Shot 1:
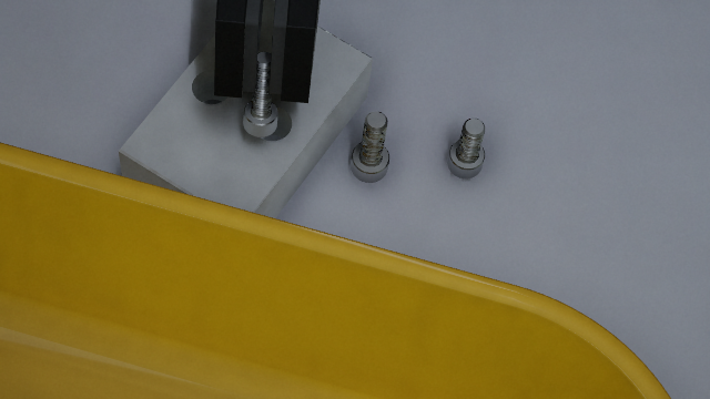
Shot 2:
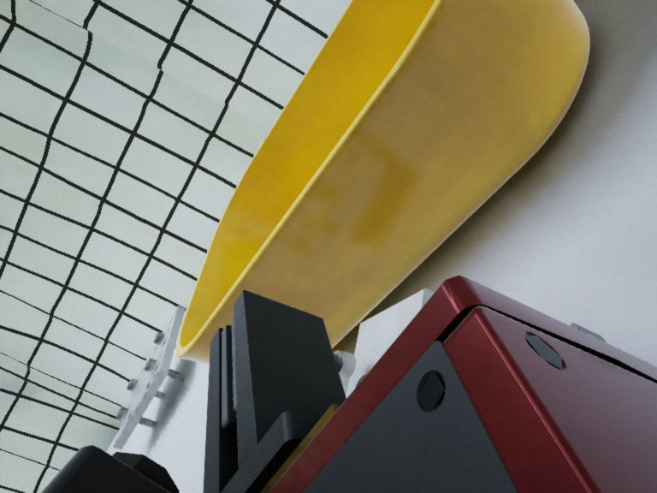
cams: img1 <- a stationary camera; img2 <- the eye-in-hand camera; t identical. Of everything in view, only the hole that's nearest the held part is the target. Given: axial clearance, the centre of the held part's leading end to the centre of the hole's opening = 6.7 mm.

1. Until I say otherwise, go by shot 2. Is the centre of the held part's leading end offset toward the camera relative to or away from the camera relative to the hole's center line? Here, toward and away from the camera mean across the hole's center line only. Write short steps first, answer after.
Shot 2: leading end at (349, 366), hole at (362, 388)
Shot 1: leading end at (260, 125), hole at (272, 123)
Let g be the gap along the axis, d the offset away from shot 2's camera, and s the offset downward in shot 2
s ≈ -4.9 mm
In shot 2 it looks 6.8 mm out along the axis: 0.88 g + 0.47 d + 0.01 s = 6.8
In shot 1 it looks -0.5 mm out along the axis: 0.49 g - 0.72 d + 0.49 s = -0.5
Solving: g = 6.7 mm, d = 1.9 mm
So: away
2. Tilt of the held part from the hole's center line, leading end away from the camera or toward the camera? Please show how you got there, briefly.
If it were straight, the held part would be seen about 64° from end-on
It's seen about 57° from end-on
Its back end leans 64 - 57 = 7° toward the camera, so its leading end points away from the camera
So: away
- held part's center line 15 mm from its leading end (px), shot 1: (262, 87)
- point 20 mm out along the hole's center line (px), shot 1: (273, 83)
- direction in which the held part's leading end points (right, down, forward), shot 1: [-0.09, 0.58, 0.81]
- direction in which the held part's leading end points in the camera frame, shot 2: [0.83, 0.35, 0.44]
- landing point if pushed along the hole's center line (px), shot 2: (365, 373)
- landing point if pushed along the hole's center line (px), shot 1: (259, 137)
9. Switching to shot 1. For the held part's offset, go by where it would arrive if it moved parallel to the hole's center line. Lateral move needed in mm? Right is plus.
3.0 mm
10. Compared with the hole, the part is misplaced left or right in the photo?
Left
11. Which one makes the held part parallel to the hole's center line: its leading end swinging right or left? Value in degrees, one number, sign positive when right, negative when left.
1
